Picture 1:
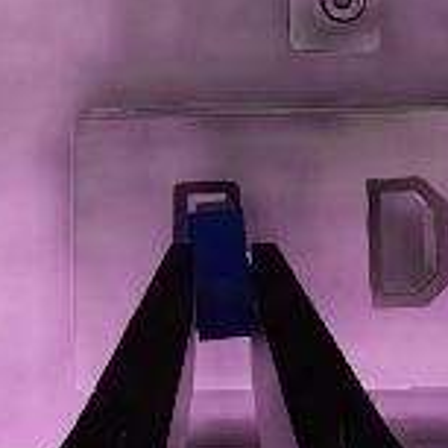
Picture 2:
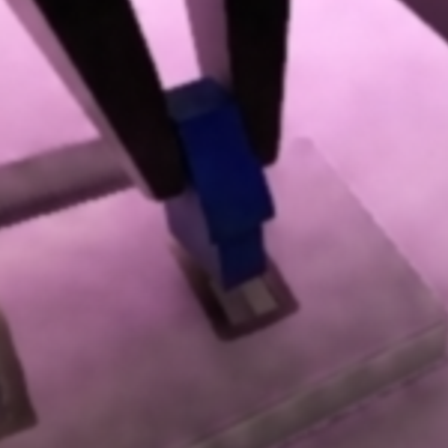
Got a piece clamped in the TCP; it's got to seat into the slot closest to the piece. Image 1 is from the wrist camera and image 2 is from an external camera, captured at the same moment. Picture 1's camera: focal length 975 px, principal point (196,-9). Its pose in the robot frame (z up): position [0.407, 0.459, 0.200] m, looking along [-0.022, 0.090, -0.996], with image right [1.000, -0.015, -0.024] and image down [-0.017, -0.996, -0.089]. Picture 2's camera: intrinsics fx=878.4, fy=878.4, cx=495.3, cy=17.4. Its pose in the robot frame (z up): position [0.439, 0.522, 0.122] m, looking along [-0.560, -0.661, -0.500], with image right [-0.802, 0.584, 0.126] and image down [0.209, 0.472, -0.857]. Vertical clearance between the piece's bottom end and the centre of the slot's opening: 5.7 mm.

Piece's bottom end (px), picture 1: (219,251)
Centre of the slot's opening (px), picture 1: (207,247)
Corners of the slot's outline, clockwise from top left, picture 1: (186,194), (227,193), (228,301), (188,301)
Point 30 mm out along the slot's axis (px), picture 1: (205,281)
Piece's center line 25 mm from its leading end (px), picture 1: (224,306)
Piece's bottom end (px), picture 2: (216,251)
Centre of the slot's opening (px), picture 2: (231,271)
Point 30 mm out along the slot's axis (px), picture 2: (225,114)
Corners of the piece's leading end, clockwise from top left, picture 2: (168,231), (209,214), (267,272), (224,293)
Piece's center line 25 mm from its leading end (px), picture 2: (194,102)
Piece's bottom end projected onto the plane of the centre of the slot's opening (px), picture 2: (217,278)
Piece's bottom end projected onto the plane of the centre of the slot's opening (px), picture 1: (219,245)

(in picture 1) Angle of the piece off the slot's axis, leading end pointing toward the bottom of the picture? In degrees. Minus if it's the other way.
-9

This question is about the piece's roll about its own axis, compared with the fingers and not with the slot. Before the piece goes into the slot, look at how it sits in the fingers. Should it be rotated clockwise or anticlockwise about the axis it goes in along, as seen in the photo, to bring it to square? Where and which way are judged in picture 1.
It should be rotated clockwise.

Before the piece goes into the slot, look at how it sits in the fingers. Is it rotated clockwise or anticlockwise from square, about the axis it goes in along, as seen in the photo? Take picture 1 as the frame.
It's rotated anticlockwise from square.

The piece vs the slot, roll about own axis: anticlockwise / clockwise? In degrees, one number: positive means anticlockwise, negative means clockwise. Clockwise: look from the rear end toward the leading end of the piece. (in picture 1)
6

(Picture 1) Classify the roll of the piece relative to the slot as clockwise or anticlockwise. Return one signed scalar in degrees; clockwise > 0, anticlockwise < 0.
-6
